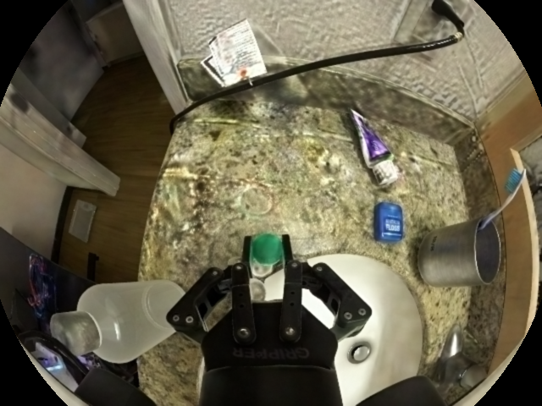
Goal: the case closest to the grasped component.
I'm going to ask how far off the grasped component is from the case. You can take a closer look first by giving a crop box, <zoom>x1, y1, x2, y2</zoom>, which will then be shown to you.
<zoom>220, 200, 320, 300</zoom>
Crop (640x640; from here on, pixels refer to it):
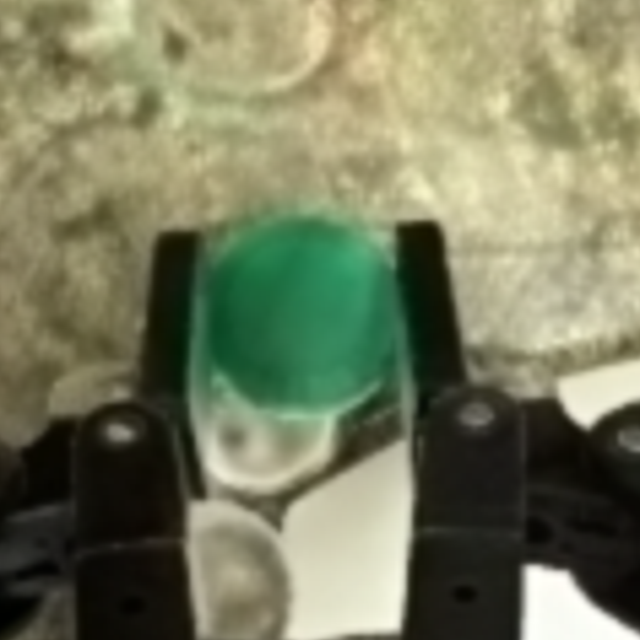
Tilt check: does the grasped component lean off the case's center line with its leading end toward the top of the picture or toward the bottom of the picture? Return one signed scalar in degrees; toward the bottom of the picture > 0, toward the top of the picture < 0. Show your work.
Leading end at (301, 321)
10 mm back along its center line: (301, 308)
If it were straight, that would be at (302, 317)
The difference has a component of 9.4 px toward the top of the picture
At about 6.63 px/mm, that's 9.4 / 6.63 = 1.4 mm
Its back end leans asin(1.4 / 10) = 8° that way, so its leading end points toward the bottom of the picture
Final answer: 8
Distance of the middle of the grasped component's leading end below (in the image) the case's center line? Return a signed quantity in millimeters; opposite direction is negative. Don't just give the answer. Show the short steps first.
Leading end at (301, 321), case at (263, 416)
Gap along the axis ≈ 19.8 mm
Pushed straight on, it lands at (301, 328)
Its miss has a component of 87.5 px toward the top of the picture
Scale that way ≈ 5.75 px/mm
Offset = 87.5 / 5.75 = 15.2 mm
Final answer: -15.2
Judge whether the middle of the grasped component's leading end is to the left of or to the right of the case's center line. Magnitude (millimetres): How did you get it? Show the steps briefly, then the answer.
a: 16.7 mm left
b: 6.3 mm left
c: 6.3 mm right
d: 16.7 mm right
Leading end at (301, 321), case at (263, 416)
Gap along the axis ≈ 19.8 mm
Pushed straight on, it lands at (301, 328)
Its miss has a component of 37.2 px to the right
Scale that way ≈ 5.88 px/mm
Offset = 37.2 / 5.88 = 6.3 mm
Final answer: c
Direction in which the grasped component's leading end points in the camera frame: [-0.01, 0.43, 0.90]
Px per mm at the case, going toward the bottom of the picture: 5.8
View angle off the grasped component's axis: 12°
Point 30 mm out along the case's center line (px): (258, 418)
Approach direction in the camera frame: [-0.02, 0.30, 0.95]
